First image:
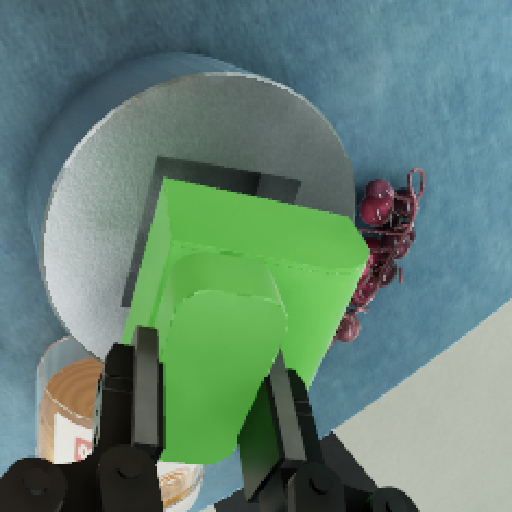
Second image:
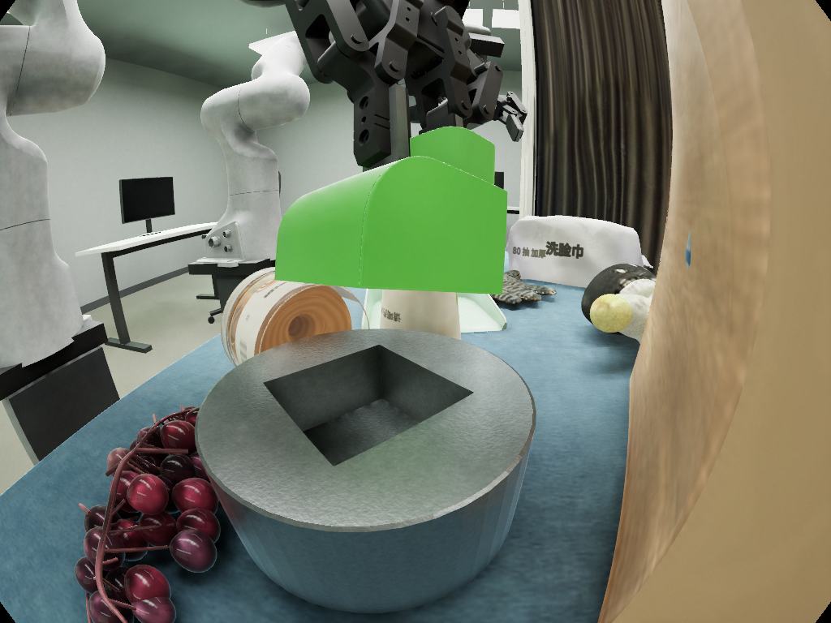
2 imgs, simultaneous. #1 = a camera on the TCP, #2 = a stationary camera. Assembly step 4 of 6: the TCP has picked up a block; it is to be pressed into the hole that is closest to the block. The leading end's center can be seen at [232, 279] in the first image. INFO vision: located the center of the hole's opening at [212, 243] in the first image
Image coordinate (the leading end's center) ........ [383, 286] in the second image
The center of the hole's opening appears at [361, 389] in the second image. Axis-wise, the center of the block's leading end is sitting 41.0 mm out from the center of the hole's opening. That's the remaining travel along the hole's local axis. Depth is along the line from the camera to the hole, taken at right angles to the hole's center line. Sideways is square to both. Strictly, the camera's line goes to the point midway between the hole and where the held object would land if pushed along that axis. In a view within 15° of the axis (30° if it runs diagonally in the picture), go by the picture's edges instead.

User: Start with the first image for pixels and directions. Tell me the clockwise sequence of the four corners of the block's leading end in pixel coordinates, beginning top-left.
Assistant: [164, 177], [348, 216], [287, 361], [122, 337]
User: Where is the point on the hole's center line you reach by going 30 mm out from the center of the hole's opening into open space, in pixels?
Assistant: [242, 277]
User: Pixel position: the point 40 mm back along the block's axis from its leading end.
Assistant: [254, 357]
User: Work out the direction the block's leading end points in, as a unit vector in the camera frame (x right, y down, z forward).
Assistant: [-0.12, -0.44, 0.89]
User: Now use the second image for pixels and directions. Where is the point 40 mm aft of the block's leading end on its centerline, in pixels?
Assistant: [391, 178]
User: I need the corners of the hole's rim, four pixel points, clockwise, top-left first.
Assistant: [262, 382], [379, 344], [474, 392], [333, 466]
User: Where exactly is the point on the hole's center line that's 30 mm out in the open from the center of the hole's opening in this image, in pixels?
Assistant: [356, 318]
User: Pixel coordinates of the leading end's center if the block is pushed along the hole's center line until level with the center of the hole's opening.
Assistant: [388, 385]
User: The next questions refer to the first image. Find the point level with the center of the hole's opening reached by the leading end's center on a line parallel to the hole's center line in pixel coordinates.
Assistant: [191, 231]
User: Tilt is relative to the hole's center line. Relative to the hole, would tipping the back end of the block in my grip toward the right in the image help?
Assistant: Yes
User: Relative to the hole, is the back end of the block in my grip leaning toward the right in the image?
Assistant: No
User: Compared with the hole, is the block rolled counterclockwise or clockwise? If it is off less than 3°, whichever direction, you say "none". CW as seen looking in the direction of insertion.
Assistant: none
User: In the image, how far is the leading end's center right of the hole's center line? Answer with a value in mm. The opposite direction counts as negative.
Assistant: -3.2
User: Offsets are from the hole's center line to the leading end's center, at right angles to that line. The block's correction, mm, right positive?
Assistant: 3.2 mm
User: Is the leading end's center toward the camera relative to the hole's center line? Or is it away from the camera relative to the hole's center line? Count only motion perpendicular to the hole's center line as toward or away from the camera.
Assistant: toward
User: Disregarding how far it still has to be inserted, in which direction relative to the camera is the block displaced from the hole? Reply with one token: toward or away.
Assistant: toward
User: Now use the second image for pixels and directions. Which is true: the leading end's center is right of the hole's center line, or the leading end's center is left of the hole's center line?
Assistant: right
